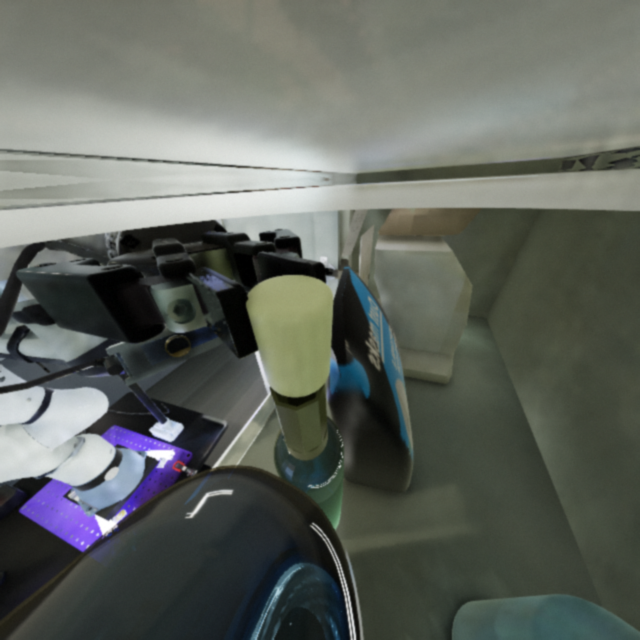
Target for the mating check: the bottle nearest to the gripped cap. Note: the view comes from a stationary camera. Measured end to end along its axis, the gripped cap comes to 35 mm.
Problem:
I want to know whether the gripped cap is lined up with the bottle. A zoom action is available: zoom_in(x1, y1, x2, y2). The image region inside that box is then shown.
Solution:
zoom_in(230, 260, 410, 440)
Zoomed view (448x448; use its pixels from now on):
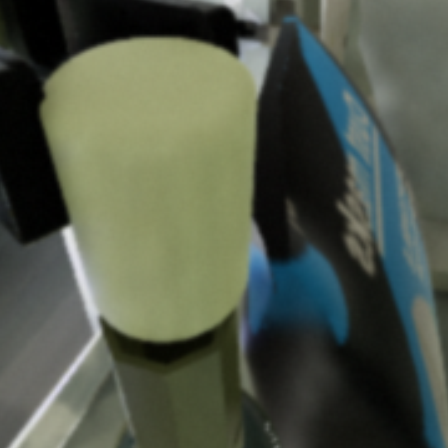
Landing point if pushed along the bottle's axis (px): (171, 285)
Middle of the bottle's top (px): (167, 310)
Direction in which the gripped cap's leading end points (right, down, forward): [-0.01, 0.80, 0.60]
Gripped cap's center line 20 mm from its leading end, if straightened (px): (153, 168)
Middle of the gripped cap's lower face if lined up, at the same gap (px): (165, 297)
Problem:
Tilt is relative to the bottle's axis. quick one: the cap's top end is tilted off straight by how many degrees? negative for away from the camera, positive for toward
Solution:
+4°
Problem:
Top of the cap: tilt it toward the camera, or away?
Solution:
Away
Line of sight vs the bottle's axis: 40°
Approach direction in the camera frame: [0.05, 0.83, 0.55]
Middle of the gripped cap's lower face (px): (169, 272)
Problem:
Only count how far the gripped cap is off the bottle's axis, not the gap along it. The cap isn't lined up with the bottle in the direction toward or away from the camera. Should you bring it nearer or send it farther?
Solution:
Nearer
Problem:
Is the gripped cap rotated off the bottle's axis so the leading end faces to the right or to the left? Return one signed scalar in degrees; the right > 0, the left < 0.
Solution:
-3
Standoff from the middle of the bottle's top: 3.0 mm
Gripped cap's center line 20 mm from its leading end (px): (161, 173)
